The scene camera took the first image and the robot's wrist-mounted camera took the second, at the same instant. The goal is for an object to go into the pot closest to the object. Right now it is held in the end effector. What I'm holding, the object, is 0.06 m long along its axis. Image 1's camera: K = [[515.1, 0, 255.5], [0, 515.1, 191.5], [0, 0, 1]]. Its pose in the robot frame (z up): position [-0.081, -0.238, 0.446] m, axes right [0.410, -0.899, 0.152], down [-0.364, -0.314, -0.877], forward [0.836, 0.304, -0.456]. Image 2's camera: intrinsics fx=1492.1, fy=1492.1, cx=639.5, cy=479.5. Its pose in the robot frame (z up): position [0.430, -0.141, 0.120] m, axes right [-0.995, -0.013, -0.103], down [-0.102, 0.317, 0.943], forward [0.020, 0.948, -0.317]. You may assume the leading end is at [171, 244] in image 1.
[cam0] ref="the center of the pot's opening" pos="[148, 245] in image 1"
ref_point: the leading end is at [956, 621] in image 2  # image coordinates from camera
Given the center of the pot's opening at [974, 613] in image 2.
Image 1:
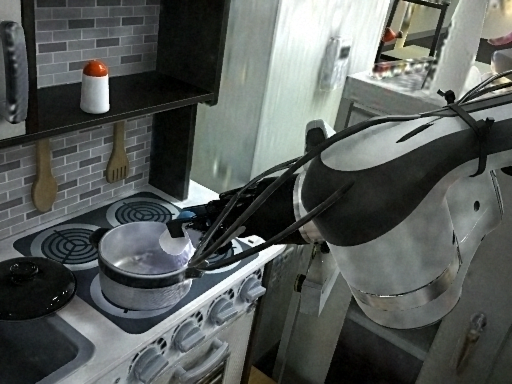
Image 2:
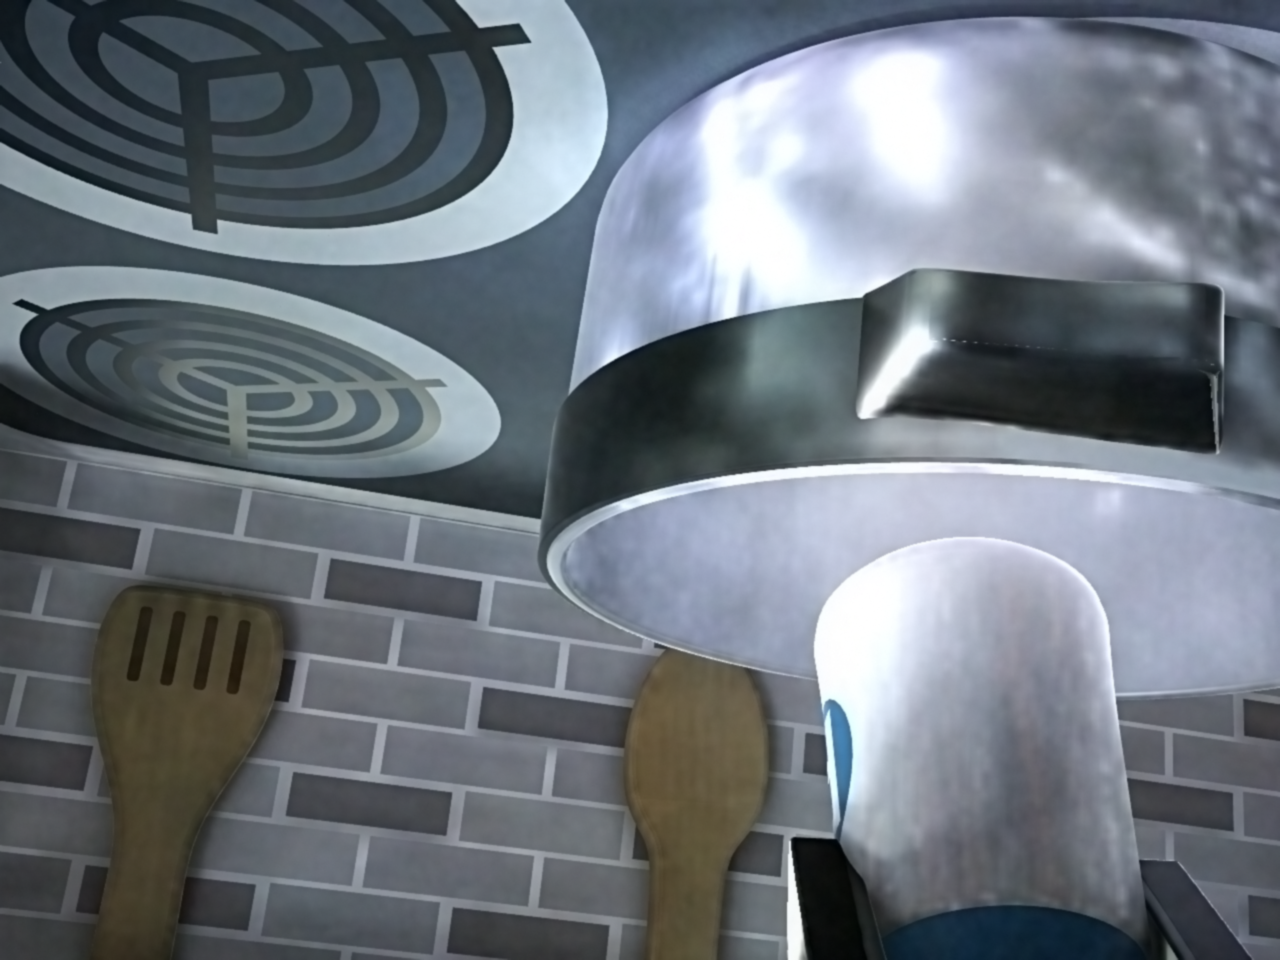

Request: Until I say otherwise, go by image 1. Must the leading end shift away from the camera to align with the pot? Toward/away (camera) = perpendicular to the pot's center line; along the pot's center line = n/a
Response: Yes
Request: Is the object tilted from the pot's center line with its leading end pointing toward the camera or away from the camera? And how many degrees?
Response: Away, 16 deg
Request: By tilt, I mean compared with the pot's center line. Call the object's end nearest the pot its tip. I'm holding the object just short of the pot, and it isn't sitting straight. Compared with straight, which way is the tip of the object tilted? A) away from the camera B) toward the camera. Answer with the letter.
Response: A
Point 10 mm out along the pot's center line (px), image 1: [149, 239]
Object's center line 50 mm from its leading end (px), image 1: [188, 221]
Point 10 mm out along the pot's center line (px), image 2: [972, 683]
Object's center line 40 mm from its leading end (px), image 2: [993, 923]
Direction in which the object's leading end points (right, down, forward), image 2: [0.05, -0.71, 0.71]
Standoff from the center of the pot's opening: 8.4 mm
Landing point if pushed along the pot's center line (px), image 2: [958, 554]
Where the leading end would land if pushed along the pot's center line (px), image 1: [170, 250]
